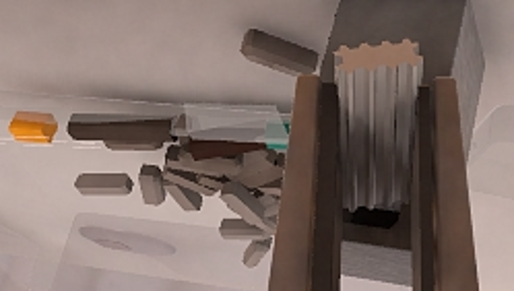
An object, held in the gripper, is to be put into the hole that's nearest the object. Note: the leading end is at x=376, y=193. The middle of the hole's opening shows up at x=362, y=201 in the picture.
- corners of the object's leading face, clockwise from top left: x=338, y=185, x=408, y=175, x=415, y=202, x=343, y=213
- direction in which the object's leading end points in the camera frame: [-0.04, 0.72, 0.69]
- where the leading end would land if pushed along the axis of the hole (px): x=390, y=213

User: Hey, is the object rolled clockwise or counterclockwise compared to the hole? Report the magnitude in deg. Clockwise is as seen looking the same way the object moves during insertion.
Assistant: counterclockwise, 25°

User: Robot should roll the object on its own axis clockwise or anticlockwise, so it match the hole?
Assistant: clockwise

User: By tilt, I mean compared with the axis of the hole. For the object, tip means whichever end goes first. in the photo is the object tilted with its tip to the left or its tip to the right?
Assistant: left

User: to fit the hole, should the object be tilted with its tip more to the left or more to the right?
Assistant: right

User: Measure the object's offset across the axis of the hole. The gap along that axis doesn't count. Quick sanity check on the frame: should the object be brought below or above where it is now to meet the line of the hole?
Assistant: Above

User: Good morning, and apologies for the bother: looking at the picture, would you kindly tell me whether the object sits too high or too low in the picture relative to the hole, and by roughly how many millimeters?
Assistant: Too low, by 2.9 mm

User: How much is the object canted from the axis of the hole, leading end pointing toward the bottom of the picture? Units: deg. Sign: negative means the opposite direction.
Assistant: 20

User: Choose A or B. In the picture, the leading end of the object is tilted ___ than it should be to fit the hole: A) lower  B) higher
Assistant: A

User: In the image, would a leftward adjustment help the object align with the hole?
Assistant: Yes

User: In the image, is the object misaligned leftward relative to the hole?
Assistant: No

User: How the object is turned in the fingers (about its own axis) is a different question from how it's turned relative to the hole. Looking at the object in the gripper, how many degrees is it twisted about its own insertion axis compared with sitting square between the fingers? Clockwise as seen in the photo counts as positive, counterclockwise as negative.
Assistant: -11°

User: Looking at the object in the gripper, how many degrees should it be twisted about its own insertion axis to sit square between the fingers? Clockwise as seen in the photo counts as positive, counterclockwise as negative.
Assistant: 11°
